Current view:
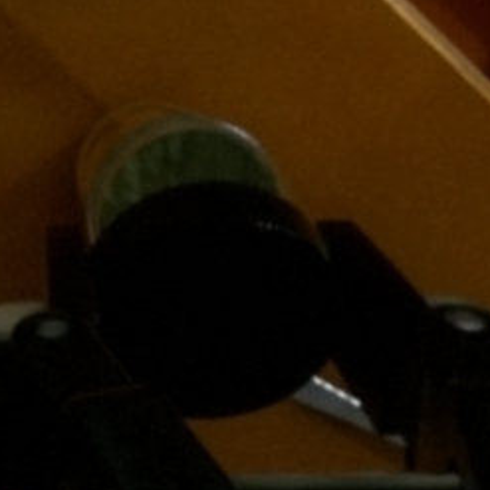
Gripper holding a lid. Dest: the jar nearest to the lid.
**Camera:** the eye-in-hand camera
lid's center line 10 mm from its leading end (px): (212, 319)
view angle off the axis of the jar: 13°
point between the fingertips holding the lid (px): (195, 271)
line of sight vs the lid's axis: 40°

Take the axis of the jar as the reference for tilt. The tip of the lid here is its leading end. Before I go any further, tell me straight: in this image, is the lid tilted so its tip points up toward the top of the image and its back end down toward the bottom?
Yes
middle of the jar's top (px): (190, 218)
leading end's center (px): (203, 283)

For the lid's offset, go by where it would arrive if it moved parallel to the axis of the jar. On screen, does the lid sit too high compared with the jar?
No
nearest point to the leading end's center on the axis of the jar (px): (210, 238)

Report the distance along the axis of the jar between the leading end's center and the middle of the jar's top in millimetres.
Hard to tell when looking along the axis: probably 16 to 35 mm. A look from the side would settle it.

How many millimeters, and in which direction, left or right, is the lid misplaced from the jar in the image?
1 mm, left

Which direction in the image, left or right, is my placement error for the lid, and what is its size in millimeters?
Left, 1 mm
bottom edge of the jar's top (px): (189, 305)
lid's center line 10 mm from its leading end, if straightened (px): (213, 297)

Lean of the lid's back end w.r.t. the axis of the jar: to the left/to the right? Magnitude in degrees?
1° right

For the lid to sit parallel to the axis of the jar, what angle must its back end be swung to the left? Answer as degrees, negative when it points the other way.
1
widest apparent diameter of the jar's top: 179 px
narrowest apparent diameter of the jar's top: 173 px
